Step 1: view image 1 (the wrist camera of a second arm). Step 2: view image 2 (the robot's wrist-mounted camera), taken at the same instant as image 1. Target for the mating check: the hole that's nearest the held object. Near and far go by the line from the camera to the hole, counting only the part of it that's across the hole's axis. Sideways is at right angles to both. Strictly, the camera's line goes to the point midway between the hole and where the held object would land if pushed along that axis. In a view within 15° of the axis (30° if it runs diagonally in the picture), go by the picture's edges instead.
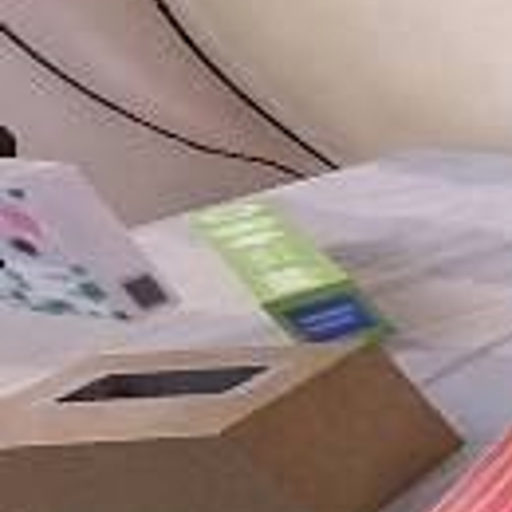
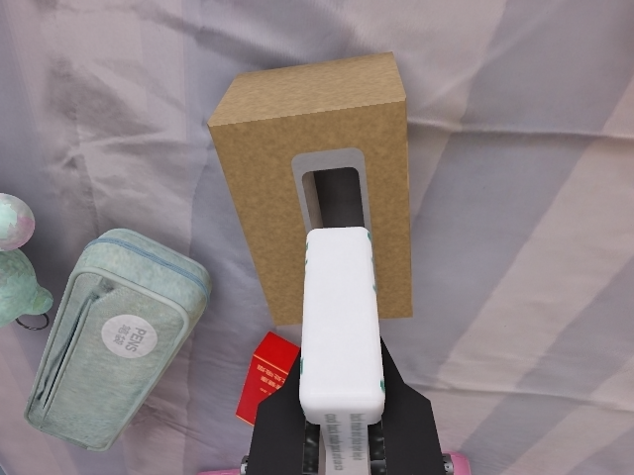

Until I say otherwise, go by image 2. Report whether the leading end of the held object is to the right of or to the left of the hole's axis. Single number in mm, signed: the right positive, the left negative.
1.1

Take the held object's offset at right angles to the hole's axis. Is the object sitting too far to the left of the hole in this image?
No

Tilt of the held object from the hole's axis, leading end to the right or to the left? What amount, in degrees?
left, 1.7°

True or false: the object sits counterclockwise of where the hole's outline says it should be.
False.

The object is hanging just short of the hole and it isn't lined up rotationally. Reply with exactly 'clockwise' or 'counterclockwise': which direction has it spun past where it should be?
clockwise

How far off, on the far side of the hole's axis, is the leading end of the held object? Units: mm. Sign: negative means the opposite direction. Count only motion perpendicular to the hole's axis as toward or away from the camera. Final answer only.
-4.2

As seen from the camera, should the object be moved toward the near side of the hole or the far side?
far

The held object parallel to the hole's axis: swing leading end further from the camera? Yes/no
yes

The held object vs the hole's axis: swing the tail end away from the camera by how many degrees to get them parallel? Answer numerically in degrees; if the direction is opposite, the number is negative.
-8.8
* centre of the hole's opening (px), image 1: x=164, y=383
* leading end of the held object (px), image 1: x=73, y=305
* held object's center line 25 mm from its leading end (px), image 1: x=12, y=237
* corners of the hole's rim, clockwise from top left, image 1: x=47, y=404, x=105, y=374, x=275, y=364, x=225, y=393
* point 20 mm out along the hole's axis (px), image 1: x=111, y=335
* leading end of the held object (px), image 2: x=341, y=284
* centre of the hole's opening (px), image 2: x=339, y=235
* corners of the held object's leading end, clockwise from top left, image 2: x=307, y=225, x=368, y=223, x=367, y=327, x=322, y=329
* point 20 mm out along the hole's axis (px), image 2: x=338, y=270
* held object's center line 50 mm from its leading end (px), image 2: x=346, y=446
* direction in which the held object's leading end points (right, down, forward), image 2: [0.02, -0.73, 0.68]
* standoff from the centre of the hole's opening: 31.1 mm
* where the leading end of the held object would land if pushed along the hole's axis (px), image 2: x=342, y=227
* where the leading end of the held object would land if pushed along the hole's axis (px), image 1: x=157, y=382

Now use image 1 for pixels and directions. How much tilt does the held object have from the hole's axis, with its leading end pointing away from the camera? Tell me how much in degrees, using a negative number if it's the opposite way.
6.9

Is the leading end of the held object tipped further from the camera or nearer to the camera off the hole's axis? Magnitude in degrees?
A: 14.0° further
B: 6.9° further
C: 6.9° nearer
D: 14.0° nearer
B
